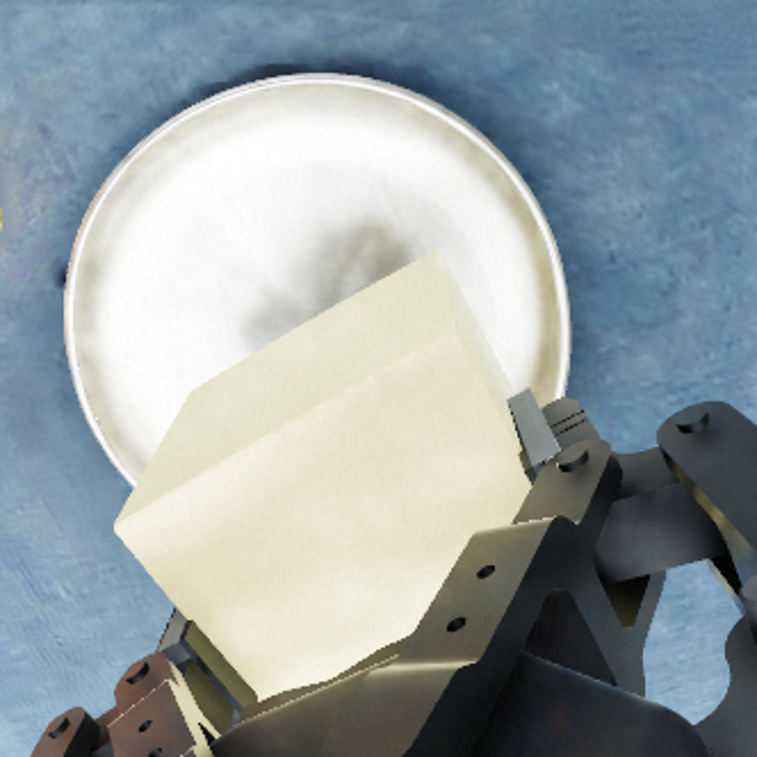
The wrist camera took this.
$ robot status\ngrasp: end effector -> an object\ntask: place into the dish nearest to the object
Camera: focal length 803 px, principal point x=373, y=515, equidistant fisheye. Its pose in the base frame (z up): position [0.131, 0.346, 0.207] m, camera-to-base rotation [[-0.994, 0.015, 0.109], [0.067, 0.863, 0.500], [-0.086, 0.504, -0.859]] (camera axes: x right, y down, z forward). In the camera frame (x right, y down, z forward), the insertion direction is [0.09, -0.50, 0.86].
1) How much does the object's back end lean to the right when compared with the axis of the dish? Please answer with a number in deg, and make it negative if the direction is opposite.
4
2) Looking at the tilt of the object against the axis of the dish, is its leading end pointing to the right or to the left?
Left
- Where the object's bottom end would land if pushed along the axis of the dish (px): x=381, y=425
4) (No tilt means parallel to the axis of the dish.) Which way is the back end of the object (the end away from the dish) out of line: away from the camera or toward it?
Toward it
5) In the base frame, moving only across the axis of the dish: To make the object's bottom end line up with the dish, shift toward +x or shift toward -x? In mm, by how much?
17 mm +x
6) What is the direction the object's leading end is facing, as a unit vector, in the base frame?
[0.08, 0.01, -1.00]
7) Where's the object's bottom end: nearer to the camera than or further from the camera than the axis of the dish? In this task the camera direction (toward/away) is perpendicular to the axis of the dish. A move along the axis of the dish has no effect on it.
Further
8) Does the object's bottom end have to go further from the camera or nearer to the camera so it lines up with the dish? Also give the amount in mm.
14 mm nearer
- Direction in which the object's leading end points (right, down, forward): [0.01, -0.49, 0.87]
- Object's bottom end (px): x=380, y=434
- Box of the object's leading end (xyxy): [188, 247, 561, 590]
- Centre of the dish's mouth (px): x=309, y=348
